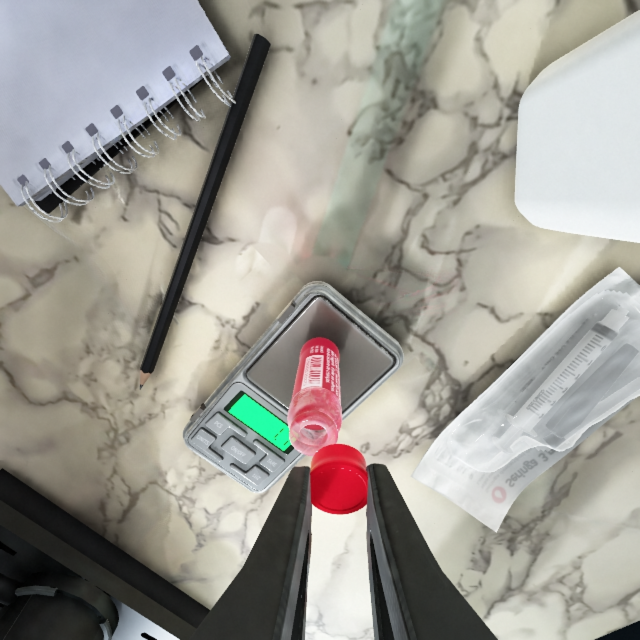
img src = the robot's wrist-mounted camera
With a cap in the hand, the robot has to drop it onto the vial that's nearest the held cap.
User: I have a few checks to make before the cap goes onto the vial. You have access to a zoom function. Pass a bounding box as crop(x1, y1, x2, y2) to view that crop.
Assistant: crop(270, 370, 430, 530)
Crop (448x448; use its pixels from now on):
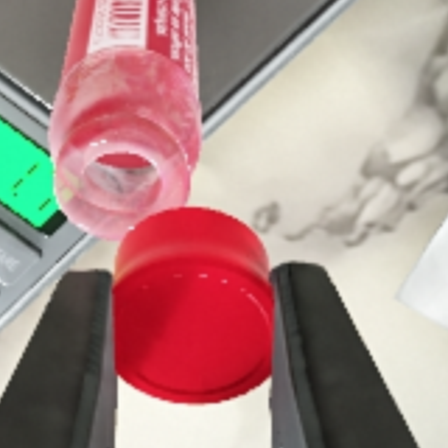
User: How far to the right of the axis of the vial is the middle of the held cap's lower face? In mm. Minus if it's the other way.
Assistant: +8
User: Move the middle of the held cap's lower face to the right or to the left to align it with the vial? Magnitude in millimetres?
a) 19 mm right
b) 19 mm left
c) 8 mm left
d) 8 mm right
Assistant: c
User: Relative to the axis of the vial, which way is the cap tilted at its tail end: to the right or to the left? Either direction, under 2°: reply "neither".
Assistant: neither
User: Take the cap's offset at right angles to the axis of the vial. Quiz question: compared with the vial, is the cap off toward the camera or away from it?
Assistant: Away from it
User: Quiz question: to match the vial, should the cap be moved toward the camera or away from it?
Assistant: Toward it
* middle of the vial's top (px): (121, 189)
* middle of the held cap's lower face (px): (191, 267)
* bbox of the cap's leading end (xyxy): [114, 204, 269, 327]
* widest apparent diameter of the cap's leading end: 155 px
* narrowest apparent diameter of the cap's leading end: 123 px
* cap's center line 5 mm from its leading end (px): (192, 304)
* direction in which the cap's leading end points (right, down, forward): [0.04, -0.35, 0.94]
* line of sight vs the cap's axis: 42.9°
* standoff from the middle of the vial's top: 10 mm
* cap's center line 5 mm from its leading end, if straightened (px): (192, 304)
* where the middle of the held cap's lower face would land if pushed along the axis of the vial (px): (190, 203)
